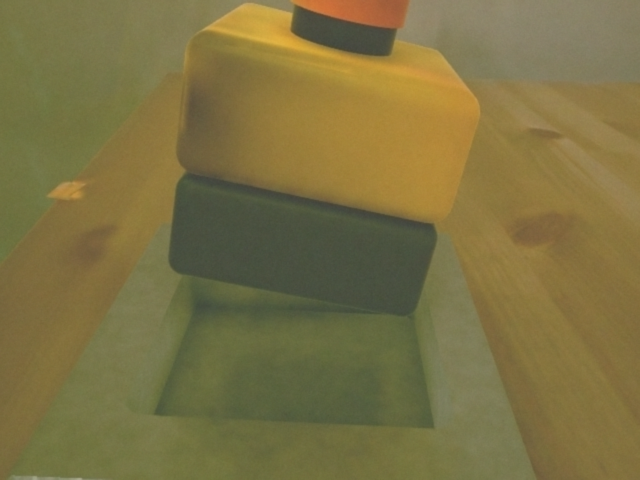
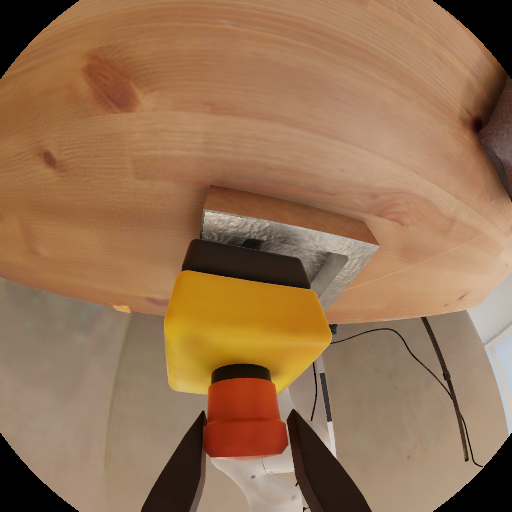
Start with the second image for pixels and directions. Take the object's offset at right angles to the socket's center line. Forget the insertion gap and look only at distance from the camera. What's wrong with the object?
Too close to the camera.
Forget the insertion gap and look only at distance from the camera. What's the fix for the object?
Move it away from the camera.
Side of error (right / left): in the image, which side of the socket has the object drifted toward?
Left
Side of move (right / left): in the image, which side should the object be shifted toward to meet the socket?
Right
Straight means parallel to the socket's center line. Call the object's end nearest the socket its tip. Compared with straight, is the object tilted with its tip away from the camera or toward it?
It's tilted with its tip away from the camera.
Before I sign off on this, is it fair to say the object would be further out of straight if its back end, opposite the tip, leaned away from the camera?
No
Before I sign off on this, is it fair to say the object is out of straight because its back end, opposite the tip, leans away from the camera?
No
